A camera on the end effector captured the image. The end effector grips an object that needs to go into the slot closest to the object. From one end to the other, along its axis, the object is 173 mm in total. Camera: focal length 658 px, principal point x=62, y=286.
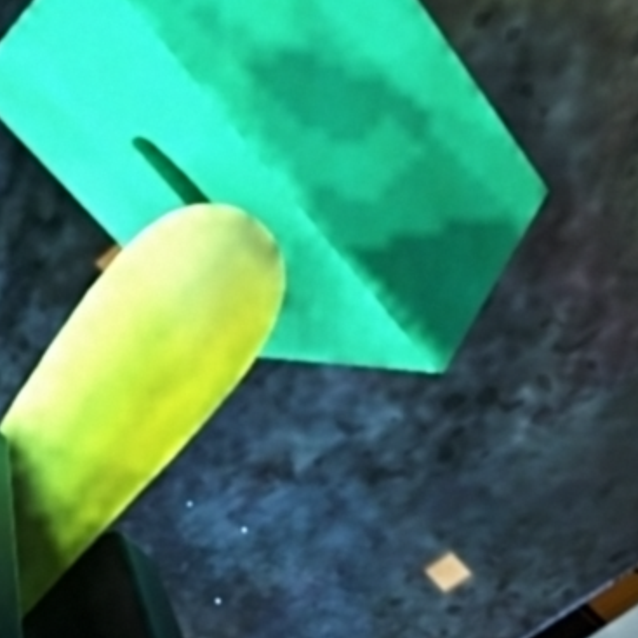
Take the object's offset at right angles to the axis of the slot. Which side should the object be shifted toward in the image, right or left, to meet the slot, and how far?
Left, 10.3 mm
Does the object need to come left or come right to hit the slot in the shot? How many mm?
Left, 10.3 mm
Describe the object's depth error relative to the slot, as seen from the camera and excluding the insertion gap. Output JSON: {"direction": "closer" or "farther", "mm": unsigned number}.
{"direction": "closer", "mm": 17.3}
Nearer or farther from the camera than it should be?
nearer
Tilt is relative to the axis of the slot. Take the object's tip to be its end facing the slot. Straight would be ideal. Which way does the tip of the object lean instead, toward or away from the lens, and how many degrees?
Toward the lens, 9°
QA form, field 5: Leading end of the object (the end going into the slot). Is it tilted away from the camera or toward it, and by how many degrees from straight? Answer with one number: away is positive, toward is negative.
-9°
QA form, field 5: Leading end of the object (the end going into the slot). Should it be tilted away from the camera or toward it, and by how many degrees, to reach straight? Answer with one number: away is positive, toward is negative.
9°
